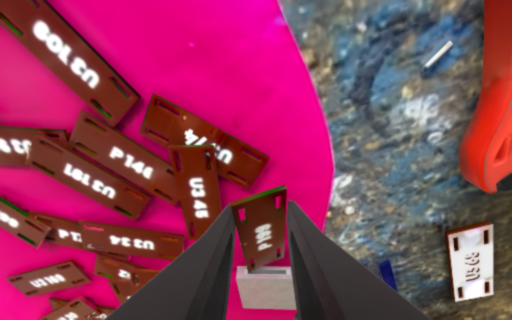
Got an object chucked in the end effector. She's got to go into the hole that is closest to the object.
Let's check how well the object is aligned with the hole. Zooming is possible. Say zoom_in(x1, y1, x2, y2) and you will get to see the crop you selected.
zoom_in(180, 140, 360, 320)
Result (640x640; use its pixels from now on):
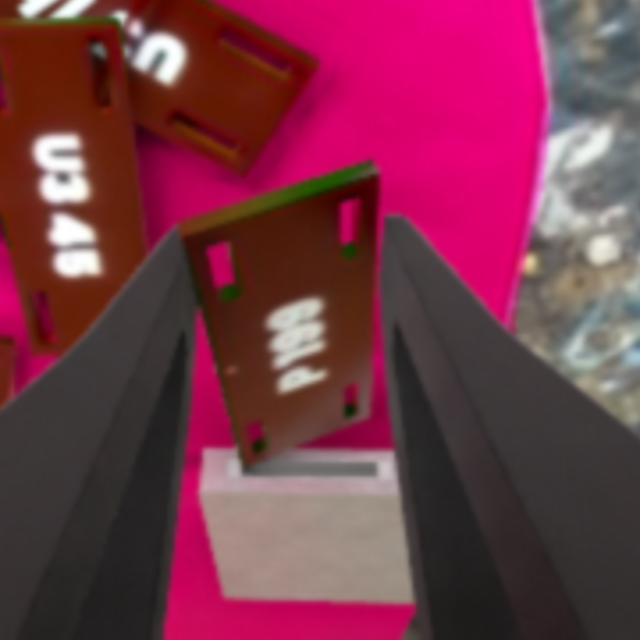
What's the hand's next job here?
Swing the object's rear end 7° further from the camera, pivoting on its leading end. Roll it 21° clockwise, as seen from its rear end. Shift the object 2 mm nearer to the camera. Then push it straight in.
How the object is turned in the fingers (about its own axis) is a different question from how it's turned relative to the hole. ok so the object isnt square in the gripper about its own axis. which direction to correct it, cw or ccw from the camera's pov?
cw
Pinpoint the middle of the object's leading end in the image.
(305, 435)
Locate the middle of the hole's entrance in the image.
(309, 469)
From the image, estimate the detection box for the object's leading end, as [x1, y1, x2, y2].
[237, 405, 370, 468]
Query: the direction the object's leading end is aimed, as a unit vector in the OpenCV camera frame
[0.07, 0.73, 0.68]
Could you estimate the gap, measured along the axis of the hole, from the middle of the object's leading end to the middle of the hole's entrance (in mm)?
9 mm
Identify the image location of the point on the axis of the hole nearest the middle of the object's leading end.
(307, 445)
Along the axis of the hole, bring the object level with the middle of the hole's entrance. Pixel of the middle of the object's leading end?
(306, 459)
